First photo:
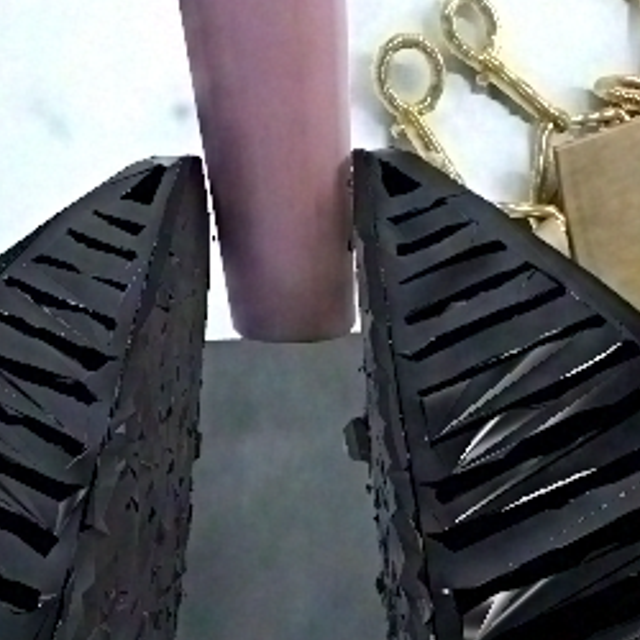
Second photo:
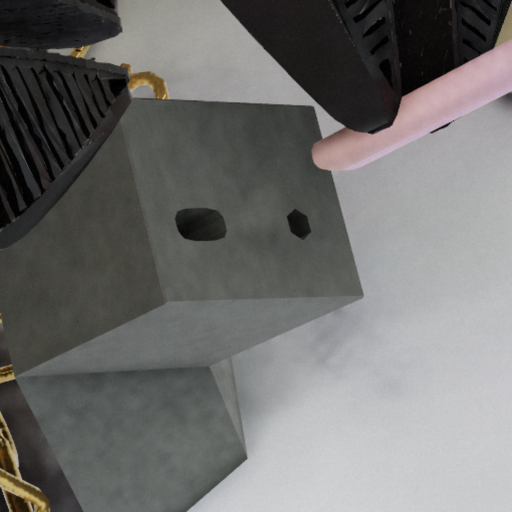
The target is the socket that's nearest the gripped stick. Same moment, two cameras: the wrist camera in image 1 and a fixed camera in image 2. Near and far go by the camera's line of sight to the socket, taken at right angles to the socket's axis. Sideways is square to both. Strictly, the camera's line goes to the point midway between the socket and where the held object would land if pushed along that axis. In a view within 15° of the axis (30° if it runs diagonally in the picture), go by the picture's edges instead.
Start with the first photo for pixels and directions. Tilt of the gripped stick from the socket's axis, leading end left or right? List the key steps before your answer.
Leading end at (294, 327)
30 mm back along its center line: (273, 104)
If it were straight, that would be at (238, 114)
The difference has a component of 35.7 px right
At about 12.82 px/mm, that's 35.7 / 12.82 = 2.8 mm
Its tail end leans asin(2.8 / 30) = 5° that way, so its leading end points left
Final answer: left
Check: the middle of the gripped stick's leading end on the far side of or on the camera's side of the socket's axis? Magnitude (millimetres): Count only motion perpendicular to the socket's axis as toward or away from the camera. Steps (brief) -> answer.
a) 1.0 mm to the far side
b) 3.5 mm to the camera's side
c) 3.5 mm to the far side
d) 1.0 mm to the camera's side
The first photo: leading end at (294, 327), socket at (396, 436)
The second photo: leading end at (331, 158), socket at (201, 224)
Let g be the gap along the axis, d the offset away from the first photo's camera, and s the offset to the right in the first photo
s ≈ -8.2 mm
In the first photo it looks 11.6 mm out along the axis: 0.47 g + 0.88 d + 0.06 s = 11.6
In the second photo it looks 26.1 mm out along the axis: 0.74 g - 0.11 d - 0.67 s = 26.1
Solving: g = 27.7 mm, d = -1.0 mm
Final answer: d
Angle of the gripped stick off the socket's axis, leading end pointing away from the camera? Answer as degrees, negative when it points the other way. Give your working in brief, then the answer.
If it were straight, the gripped stick would be seen about 34° from end-on
It's seen about 35° from end-on
Its tail end leans 35 - 34 = 1° away from the camera, so its leading end points towards the camera
Final answer: -1
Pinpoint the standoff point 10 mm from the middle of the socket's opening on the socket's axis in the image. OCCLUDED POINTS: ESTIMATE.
(389, 393)
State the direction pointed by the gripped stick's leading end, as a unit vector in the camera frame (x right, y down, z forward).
[0.08, 0.69, 0.72]
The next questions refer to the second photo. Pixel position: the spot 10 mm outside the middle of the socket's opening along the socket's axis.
(237, 205)
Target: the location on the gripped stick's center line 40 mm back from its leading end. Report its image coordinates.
(486, 78)
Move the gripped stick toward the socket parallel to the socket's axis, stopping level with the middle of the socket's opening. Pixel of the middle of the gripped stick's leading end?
(228, 211)
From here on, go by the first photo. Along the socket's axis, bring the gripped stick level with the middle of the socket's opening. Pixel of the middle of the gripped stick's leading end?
(329, 459)
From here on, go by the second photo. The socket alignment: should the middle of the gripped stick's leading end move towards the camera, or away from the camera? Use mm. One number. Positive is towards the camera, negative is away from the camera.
8.3
